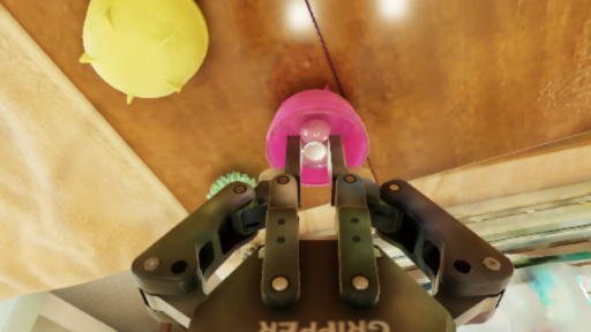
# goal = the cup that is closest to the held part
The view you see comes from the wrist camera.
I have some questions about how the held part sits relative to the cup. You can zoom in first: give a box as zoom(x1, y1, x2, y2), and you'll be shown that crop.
zoom(230, 50, 420, 240)
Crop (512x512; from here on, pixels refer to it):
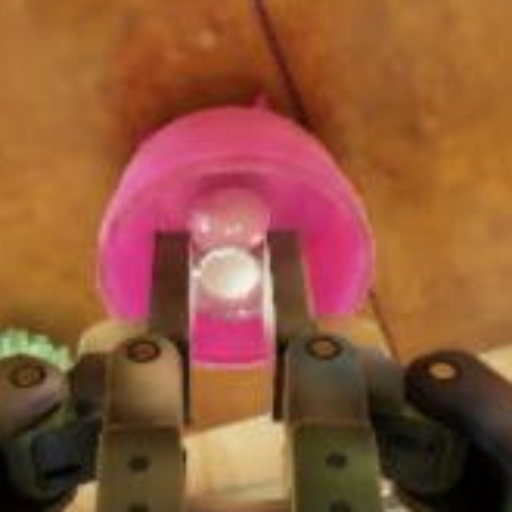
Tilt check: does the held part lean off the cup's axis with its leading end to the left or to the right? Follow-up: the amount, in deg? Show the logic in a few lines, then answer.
Leading end at (230, 274)
10 mm back along its center line: (230, 299)
If it were straight, that would be at (233, 307)
The difference has a component of 1.5 px to the left
At about 5.01 px/mm, that's 1.5 / 5.01 = 0.3 mm
Its rear end leans asin(0.3 / 10) = 2° that way, so its leading end points to the right
Final answer: right, 2°
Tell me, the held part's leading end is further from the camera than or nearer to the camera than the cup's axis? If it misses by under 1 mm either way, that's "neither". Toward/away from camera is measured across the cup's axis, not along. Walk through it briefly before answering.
Leading end at (230, 274), cup at (235, 276)
Gap along the axis ≈ 2.3 mm
Pushed straight in, it lands at (229, 266)
Its miss has a component of 10.4 px nearer to the camera
Scale that way ≈ 3.54 px/mm
Offset = 10.4 / 3.54 = 2.9 mm
Final answer: nearer
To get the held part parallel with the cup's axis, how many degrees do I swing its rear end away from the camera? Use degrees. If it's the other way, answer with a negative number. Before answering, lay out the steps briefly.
If it were straight, the held part would be seen about 42° from end-on
It's seen about 30° from end-on
Its rear end leans 42 - 30 = 12° nearer to the camera, so its leading end points further from the camera
Final answer: 12
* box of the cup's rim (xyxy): [108, 173, 364, 363]
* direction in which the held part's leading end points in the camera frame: [0.03, -0.53, 0.84]
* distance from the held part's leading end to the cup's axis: 3.1 mm
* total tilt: 12°
